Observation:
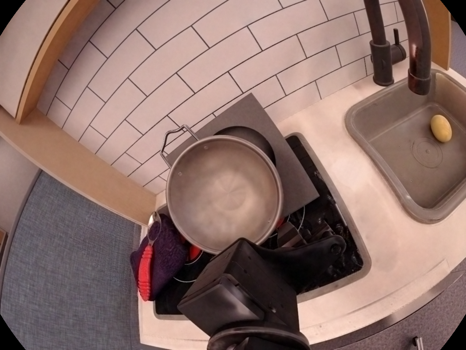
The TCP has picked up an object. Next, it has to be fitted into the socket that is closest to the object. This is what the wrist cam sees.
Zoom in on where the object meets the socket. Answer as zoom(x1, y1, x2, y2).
zoom(140, 90, 360, 310)
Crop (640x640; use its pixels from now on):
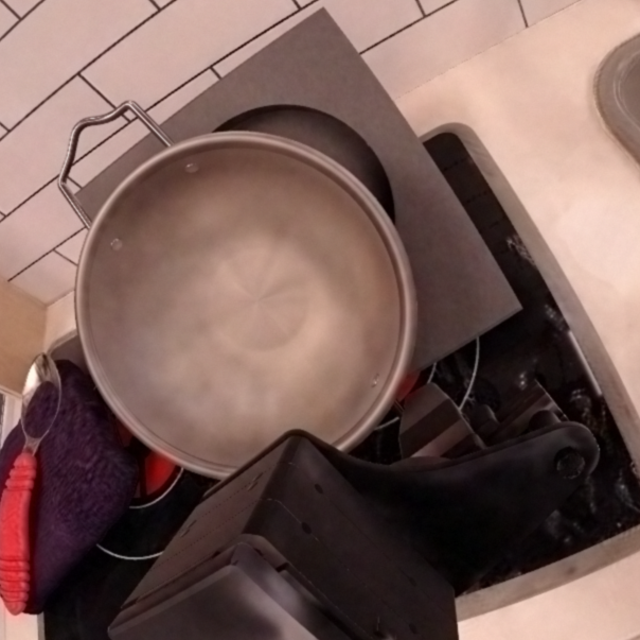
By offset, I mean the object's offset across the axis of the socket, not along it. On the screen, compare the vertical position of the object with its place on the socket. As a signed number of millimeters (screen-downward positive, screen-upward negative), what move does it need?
-26.3 mm
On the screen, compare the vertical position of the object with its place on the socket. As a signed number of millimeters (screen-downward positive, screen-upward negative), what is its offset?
+26.3 mm
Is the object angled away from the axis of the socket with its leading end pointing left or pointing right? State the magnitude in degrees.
Left, 1°
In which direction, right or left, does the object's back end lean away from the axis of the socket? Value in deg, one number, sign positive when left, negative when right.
-1
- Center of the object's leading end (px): x=257, y=299
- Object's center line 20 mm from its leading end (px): x=240, y=309
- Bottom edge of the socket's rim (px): x=279, y=331
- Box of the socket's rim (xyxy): [174, 105, 394, 331]
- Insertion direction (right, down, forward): [0.25, -0.06, 0.97]
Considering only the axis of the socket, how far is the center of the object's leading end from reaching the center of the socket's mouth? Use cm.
Unclear when looking along the axis: about 0.00 to 1.50 cm. A look from the side would settle it.
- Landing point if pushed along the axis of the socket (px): x=265, y=295
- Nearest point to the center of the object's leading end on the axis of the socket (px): x=271, y=218
